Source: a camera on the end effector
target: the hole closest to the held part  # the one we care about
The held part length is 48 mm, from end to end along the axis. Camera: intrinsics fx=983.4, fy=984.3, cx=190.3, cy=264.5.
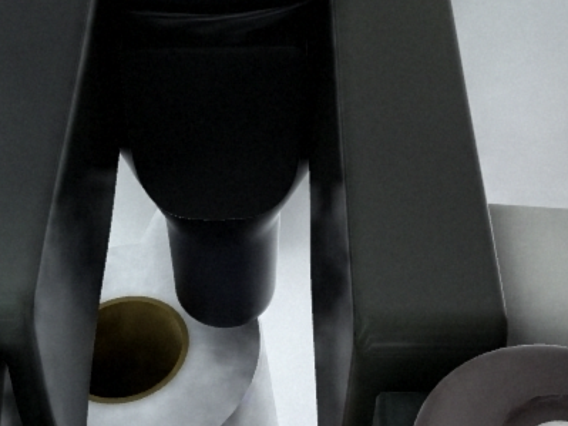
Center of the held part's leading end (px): (225, 285)
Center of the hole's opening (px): (123, 347)
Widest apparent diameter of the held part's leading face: 101 px
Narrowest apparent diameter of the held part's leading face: 86 px
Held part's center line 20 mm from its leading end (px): (222, 176)
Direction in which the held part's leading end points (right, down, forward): [0.04, 0.50, 0.86]
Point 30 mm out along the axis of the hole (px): (50, 144)
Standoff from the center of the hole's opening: 3.2 mm
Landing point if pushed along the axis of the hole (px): (229, 303)

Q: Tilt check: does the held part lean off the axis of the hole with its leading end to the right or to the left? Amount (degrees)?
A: Left, 3.8°

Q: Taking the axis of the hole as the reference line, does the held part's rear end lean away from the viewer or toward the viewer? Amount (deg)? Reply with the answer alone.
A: Toward, 11.0°

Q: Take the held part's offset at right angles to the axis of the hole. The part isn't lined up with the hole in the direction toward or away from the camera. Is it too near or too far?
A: Too far
